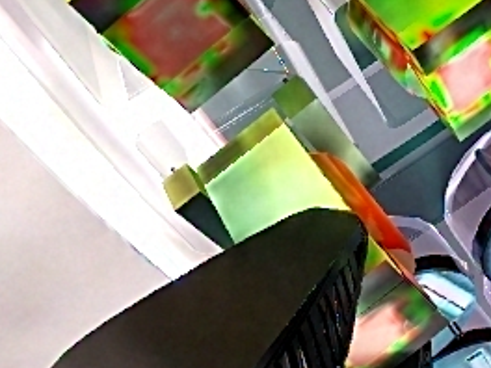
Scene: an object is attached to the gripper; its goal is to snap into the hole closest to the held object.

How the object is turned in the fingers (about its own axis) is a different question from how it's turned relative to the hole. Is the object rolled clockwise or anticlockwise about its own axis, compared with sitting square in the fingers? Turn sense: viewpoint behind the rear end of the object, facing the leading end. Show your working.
Across its leading end, its midline runs from (204, 198) to (314, 111)
Square in the fingers, that would run from (200, 195) to (317, 115)
So it's rolled about 5° anticlockwise
=> anticlockwise
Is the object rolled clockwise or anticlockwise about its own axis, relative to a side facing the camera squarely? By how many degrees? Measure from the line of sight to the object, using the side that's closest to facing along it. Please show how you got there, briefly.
Across its leading end, its midline runs from (204, 198) to (314, 111)
Square to the camera, that would run from (199, 193) to (318, 117)
So it's rolled about 8° anticlockwise
=> anticlockwise, 8 degrees
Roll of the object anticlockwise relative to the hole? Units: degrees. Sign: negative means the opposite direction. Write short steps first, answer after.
Across its leading end, its midline runs from (204, 198) to (314, 111)
Matched to the hole, that would run from (200, 194) to (317, 115)
So it's rolled about 6° anticlockwise
=> 6
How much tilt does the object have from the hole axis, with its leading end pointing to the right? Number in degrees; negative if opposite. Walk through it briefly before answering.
Leading end at (259, 155)
50 mm back along its center line: (370, 321)
If it were straight, that would be at (355, 329)
The difference has a component of 16.7 px to the right
At about 5.82 px/mm, that's 16.7 / 5.82 = 2.9 mm
Its rear end leans asin(2.9 / 50) = 3° that way, so its leading end points to the left
=> -3
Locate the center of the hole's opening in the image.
(254, 146)
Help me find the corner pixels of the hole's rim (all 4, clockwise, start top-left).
(129, 138), (295, 35), (361, 150), (219, 239)
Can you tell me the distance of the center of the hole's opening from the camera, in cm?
16.6 cm
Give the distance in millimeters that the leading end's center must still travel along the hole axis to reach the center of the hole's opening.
3.4 mm
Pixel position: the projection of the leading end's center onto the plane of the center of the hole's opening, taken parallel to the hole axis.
(254, 146)
